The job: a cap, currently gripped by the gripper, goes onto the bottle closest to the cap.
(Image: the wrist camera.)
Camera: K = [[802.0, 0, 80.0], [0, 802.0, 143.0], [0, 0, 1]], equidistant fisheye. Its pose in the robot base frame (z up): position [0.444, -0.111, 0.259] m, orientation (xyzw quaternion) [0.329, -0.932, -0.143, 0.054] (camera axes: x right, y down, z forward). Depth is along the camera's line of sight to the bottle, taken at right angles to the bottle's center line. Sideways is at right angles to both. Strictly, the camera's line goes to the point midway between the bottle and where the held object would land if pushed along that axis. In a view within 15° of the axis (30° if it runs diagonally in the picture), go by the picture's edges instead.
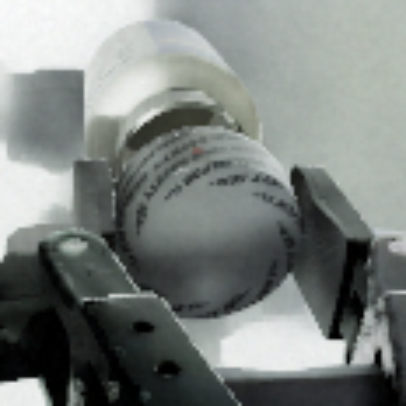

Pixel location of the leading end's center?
(197, 200)

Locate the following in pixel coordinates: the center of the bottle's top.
(185, 168)

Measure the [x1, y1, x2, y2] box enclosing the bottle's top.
[115, 101, 253, 232]

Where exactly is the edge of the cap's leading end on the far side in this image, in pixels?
(222, 261)

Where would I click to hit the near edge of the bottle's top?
(160, 106)

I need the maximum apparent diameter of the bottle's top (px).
139 px

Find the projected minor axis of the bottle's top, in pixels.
129 px

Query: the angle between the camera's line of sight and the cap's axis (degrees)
34°

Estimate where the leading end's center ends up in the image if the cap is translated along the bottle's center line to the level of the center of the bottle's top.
(188, 176)

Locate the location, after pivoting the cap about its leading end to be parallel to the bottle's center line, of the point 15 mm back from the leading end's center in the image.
(208, 227)

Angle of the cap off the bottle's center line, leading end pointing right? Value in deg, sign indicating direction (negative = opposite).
4

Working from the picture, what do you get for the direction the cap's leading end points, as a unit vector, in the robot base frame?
[0.13, -0.15, -0.98]

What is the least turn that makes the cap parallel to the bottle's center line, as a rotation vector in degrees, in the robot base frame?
[9, 7, 0]

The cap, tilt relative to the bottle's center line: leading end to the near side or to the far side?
Near side

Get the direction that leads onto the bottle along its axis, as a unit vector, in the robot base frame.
[0.00, 0.00, -1.00]
